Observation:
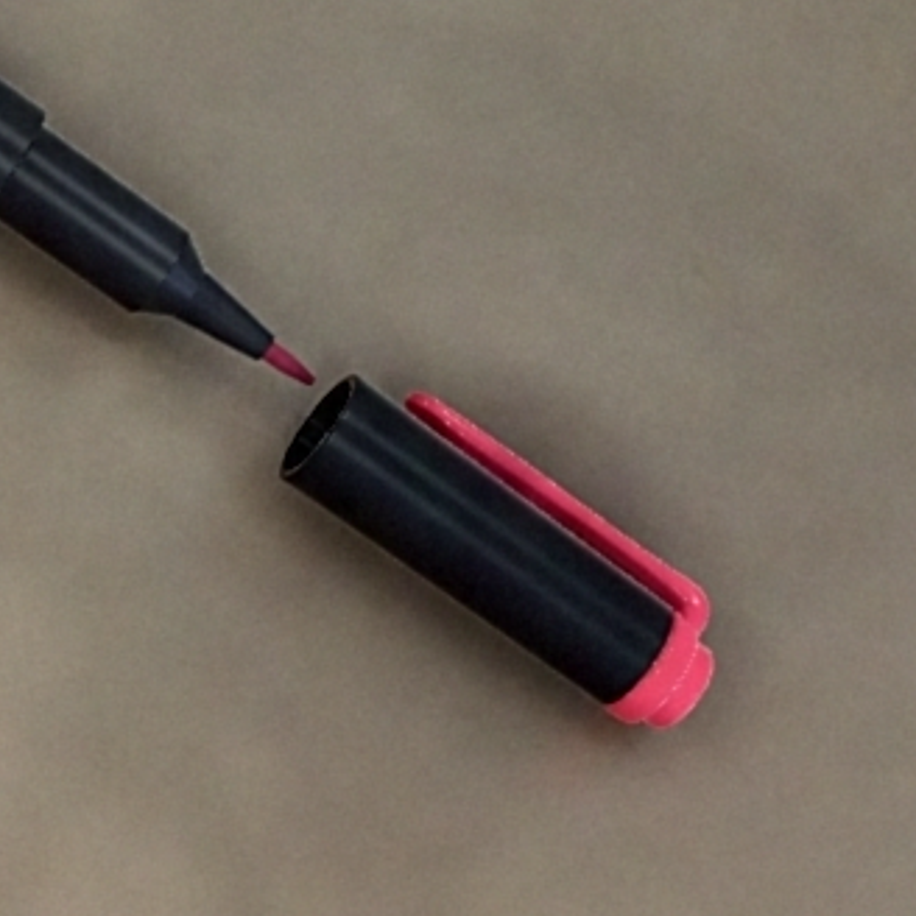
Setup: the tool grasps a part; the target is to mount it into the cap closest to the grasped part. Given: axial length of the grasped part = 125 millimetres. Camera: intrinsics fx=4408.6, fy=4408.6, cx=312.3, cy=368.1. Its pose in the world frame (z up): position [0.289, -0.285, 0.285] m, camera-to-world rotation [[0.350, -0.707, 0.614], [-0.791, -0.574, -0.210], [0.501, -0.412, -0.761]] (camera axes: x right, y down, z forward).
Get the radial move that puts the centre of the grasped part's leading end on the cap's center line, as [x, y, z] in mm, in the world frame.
[-3.6, 0.0, 0.1]
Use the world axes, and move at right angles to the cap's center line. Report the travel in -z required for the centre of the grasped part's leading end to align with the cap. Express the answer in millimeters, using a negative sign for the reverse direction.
-0.1
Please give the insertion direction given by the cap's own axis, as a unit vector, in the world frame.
[0.00, -1.00, 0.00]
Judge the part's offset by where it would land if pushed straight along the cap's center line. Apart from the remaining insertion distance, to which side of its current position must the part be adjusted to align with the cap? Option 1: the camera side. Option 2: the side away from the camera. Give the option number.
1
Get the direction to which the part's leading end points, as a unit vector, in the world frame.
[0.01, -1.00, 0.00]
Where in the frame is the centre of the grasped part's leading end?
(314, 383)
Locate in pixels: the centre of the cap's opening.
(317, 425)
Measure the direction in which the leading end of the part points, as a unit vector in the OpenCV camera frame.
[0.79, 0.57, 0.22]
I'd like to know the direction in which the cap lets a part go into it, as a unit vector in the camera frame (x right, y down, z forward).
[0.79, 0.57, 0.21]
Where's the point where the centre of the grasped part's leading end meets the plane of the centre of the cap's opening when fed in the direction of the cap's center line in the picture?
(331, 395)
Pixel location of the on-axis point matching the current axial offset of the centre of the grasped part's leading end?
(300, 413)
